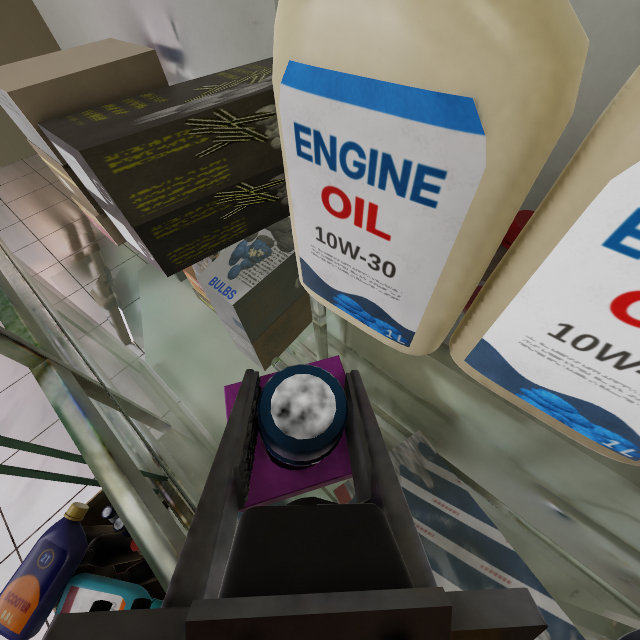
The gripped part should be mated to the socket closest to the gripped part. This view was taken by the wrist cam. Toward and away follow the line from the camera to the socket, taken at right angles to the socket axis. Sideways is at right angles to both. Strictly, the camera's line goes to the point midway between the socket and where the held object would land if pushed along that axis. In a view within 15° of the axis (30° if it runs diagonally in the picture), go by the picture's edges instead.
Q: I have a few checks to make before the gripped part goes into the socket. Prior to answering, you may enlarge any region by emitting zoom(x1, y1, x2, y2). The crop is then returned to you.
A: zoom(200, 340, 390, 530)
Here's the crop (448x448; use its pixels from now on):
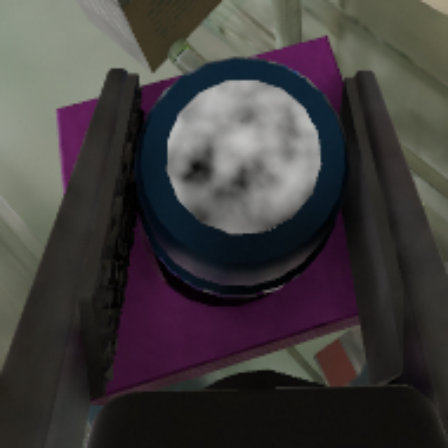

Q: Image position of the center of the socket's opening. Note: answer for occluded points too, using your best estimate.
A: [229, 205]

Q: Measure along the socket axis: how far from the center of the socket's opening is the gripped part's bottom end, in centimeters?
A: 2.3 cm

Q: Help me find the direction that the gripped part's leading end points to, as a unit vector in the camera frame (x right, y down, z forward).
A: [-0.09, 0.54, 0.83]

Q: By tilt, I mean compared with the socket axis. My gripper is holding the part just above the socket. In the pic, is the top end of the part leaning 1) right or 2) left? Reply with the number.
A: 1

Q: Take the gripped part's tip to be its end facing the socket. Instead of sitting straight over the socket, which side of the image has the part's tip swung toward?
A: Left

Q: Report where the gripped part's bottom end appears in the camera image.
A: [239, 187]

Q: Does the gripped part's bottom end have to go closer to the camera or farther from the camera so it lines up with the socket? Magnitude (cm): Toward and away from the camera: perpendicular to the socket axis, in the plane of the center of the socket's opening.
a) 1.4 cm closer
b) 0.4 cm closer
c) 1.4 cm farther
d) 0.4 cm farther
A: d

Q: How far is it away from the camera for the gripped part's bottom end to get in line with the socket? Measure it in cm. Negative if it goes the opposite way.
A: 0.4

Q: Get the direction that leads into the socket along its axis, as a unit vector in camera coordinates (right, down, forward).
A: [0.05, 0.57, 0.82]

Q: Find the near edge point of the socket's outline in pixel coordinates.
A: [265, 297]

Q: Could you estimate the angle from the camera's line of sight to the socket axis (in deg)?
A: 15.7°

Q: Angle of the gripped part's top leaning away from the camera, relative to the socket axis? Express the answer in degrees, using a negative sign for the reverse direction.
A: -4.5

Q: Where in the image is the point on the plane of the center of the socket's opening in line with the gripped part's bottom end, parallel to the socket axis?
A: [249, 214]
